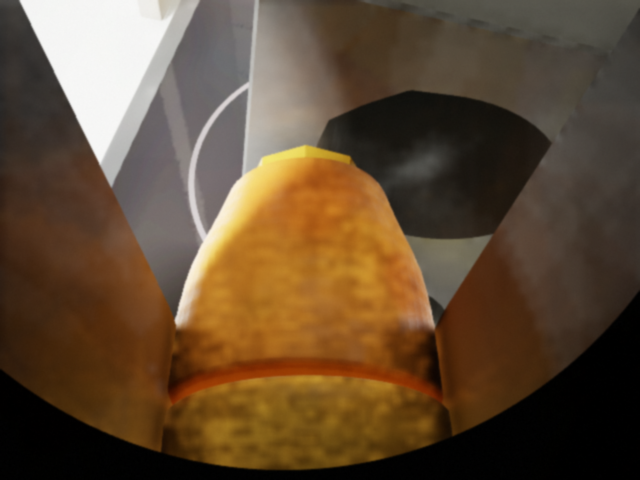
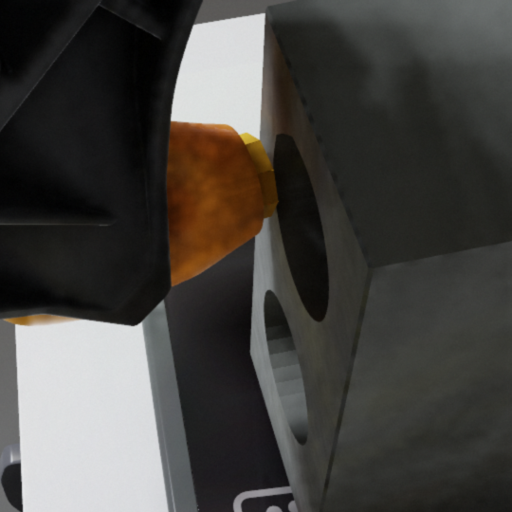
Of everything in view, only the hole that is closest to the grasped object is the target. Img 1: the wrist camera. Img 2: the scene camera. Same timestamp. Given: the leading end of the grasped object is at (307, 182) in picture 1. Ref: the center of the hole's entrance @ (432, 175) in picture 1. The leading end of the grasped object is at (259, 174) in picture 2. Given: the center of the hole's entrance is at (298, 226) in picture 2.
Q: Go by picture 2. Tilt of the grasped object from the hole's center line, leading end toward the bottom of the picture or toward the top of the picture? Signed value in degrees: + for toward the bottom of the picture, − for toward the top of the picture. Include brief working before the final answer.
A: Leading end at (259, 174)
20 mm back along its center line: (171, 198)
If it were straight, that would be at (168, 192)
The difference has a component of 7.1 px toward the bottom of the picture
At about 4.67 px/mm, that's 7.1 / 4.67 = 1.5 mm
Its back end leans asin(1.5 / 20) = 4° that way, so its leading end points toward the top of the picture
So: -4
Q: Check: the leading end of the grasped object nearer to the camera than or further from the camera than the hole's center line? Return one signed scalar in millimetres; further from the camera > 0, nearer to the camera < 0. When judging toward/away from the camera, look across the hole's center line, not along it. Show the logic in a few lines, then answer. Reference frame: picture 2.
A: Picture 2: leading end at (259, 174), hole at (298, 226)
Picture 1: leading end at (307, 182), hole at (432, 175)
Let g be the gap along the axis, d the offset away from picture 2's camera, and s the offset downward in picture 2
s ≈ -12.1 mm
In picture 2 it looks 5.8 mm out along the axis: 0.98 g + 0.21 d + 0.01 s = 5.8
In picture 1 it looks -19.7 mm across the axis (right is positive): -0.76 d + 0.65 s = -19.7
Solving: g = 2.7 mm, d = 15.6 mm
So: +15.6
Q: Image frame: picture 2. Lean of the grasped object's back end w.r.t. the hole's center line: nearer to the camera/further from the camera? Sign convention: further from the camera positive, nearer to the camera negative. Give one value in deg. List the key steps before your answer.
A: If it were straight, the grasped object would be seen about 79° from end-on
It's seen about 71° from end-on
Its back end leans 79 - 71 = 8° nearer to the camera, so its leading end points further from the camera
So: -8
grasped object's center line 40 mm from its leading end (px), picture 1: (302, 428)
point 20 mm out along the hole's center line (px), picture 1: (421, 289)
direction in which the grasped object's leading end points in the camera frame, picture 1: [0.01, -0.85, 0.53]
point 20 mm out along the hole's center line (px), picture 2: (200, 245)
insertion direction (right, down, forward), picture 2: [0.98, -0.19, -0.05]
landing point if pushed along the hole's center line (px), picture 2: (272, 171)
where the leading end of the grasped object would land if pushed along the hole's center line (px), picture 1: (310, 168)
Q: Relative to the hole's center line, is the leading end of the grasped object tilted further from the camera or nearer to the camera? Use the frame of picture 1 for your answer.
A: further
